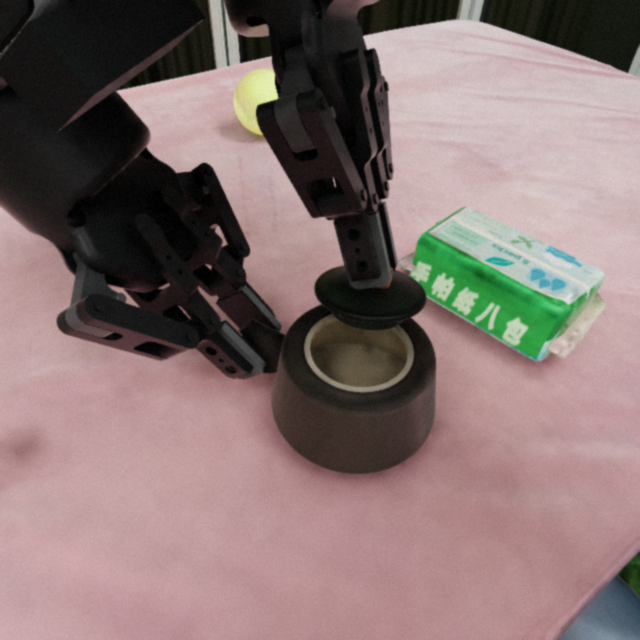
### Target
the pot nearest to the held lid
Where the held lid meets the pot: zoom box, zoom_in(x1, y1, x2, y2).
zoom_in(260, 220, 460, 420)
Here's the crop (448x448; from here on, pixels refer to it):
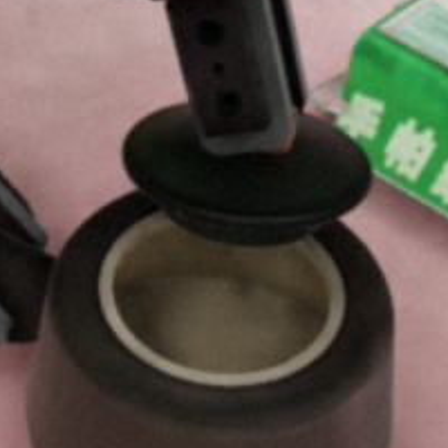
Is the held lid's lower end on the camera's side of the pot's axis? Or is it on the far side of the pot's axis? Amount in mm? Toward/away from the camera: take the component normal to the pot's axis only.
far side, 17 mm
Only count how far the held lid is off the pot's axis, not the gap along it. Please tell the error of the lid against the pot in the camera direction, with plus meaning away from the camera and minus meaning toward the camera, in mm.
+17 mm
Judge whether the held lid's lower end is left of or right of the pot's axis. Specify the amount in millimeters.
right, 2 mm
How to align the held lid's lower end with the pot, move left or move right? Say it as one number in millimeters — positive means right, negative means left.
-2
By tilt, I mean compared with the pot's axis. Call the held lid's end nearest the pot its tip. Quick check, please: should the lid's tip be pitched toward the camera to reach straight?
No
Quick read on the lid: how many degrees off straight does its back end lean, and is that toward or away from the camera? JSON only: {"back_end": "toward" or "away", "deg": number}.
{"back_end": "away", "deg": 13}
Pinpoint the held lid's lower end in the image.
[241, 200]
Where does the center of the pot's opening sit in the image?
[221, 286]
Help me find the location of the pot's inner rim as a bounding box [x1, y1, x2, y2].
[112, 210, 331, 374]
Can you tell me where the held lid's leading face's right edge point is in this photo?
[326, 211]
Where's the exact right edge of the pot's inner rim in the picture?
[332, 299]
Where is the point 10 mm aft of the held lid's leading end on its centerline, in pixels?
[245, 165]
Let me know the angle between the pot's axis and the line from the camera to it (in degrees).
42°
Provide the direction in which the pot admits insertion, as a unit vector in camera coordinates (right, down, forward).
[-0.02, 0.71, 0.71]
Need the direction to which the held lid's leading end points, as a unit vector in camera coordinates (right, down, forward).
[-0.06, 0.84, 0.54]
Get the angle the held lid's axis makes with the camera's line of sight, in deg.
59°
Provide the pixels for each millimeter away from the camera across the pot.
3.0
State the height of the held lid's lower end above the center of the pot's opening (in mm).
14 mm
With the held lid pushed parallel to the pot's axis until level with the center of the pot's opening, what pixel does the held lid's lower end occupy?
[236, 239]
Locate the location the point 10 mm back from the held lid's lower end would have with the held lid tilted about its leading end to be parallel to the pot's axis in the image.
[244, 170]
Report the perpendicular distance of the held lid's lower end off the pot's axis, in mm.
17 mm
